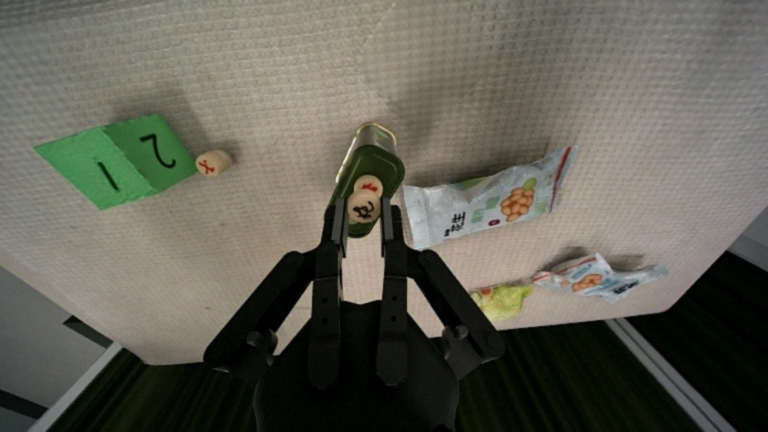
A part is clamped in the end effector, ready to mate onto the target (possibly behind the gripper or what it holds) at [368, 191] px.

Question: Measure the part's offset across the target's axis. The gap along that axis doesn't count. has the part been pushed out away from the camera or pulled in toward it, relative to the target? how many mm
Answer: pulled in toward the camera, 5.2 mm

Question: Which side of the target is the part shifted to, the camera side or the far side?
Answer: The camera side, 5.2 mm.

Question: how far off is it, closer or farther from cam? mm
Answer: closer, 5.2 mm

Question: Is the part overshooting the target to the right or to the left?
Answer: left
